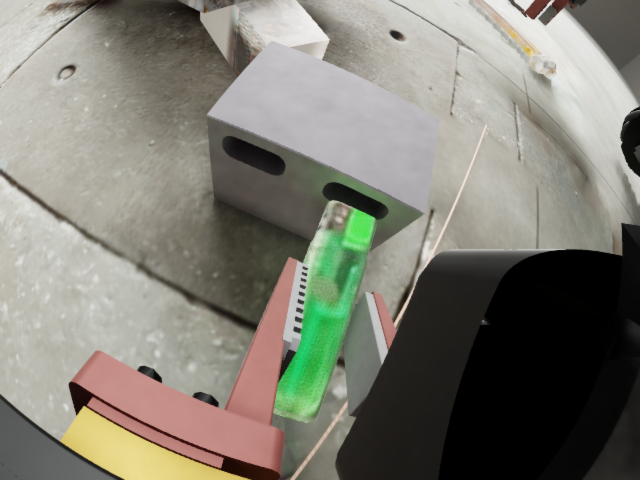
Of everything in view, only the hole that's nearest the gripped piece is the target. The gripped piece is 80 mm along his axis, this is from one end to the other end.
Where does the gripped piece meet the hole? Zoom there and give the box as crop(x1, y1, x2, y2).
crop(220, 120, 540, 440)
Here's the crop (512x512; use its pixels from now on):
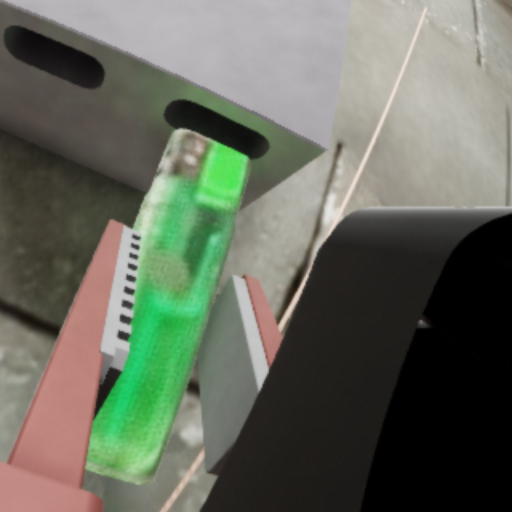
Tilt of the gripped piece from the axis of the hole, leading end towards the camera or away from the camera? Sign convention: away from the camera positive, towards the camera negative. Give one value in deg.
0
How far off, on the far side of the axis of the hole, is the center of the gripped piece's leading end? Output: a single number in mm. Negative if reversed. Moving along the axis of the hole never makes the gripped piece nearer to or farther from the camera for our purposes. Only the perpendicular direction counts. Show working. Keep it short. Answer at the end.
Leading end at (211, 150), hole at (216, 131)
Gap along the axis ≈ 0.2 mm
Pushed straight in, it lands at (211, 150)
Its miss has a component of 19.6 px away from the camera
Scale that way ≈ 2.09 px/mm
Offset = 19.6 / 2.09 = 9.4 mm
Answer: 9.4
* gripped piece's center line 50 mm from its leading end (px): (146, 343)
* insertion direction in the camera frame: [0.33, -0.86, 0.39]
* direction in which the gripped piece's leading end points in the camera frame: [0.32, -0.87, 0.38]
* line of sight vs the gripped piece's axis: 61°
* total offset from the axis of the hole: 9.4 mm
